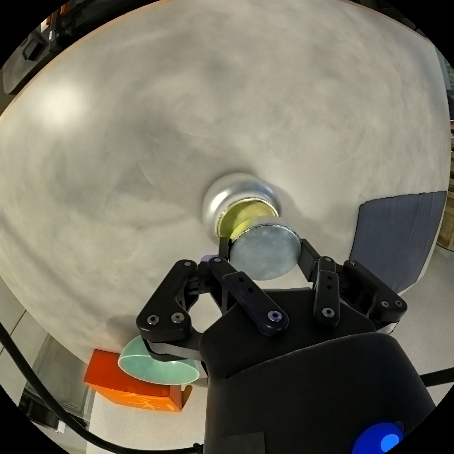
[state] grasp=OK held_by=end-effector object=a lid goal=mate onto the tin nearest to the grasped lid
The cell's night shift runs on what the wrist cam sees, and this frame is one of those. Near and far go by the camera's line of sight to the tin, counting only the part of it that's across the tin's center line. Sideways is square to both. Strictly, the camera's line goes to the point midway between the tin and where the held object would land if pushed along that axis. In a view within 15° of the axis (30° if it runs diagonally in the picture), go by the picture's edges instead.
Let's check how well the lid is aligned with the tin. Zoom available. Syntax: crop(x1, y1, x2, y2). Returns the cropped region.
crop(180, 180, 310, 310)
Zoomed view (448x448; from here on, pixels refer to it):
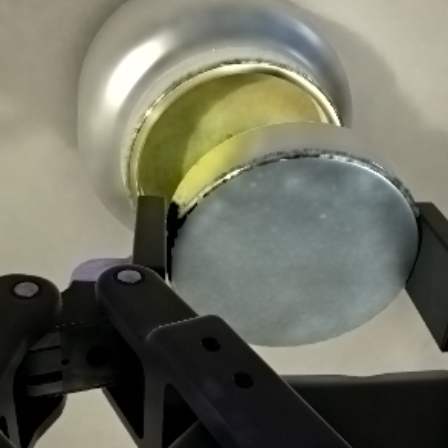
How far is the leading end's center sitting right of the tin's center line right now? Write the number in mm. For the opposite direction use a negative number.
+4.1
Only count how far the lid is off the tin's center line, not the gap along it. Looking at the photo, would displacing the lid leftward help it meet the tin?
Yes
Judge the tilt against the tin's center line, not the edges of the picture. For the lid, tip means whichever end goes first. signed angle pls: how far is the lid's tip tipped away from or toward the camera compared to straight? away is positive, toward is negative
-2.7°
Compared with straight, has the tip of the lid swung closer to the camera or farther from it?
closer
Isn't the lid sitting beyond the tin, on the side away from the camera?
Yes
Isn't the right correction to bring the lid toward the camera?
Yes
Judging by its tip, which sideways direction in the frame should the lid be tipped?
Left
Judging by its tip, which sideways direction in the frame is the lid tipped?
Right
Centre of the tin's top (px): (240, 170)
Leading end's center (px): (290, 228)
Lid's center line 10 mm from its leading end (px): (295, 254)
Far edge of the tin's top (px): (285, 252)
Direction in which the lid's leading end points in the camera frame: [0.02, -0.54, 0.84]
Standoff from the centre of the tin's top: 8.6 mm
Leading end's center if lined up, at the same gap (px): (248, 186)
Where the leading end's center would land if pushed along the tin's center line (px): (280, 212)
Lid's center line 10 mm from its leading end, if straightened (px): (301, 249)
